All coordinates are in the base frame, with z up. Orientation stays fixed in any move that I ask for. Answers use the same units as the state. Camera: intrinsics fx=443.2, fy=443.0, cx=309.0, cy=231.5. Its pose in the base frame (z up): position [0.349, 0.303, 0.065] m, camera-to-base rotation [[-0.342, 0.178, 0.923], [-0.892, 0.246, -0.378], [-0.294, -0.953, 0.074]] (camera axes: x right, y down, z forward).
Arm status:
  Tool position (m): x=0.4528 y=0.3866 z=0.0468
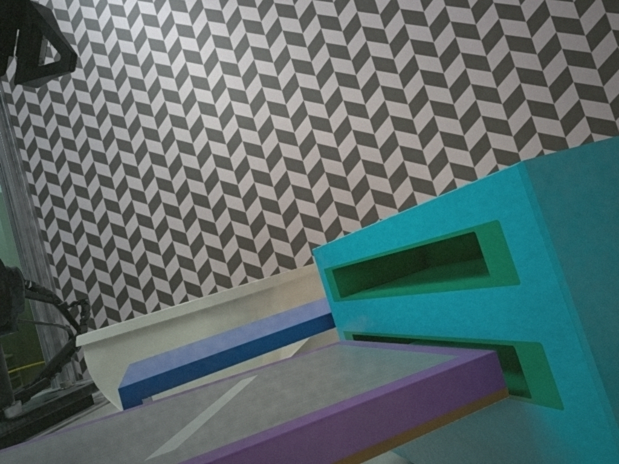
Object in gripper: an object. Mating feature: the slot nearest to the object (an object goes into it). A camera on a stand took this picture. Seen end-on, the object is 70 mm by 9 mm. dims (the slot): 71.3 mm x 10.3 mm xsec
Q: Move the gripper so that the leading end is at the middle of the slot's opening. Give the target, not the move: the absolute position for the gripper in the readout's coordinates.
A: x=0.4505 y=0.3843 z=0.0469
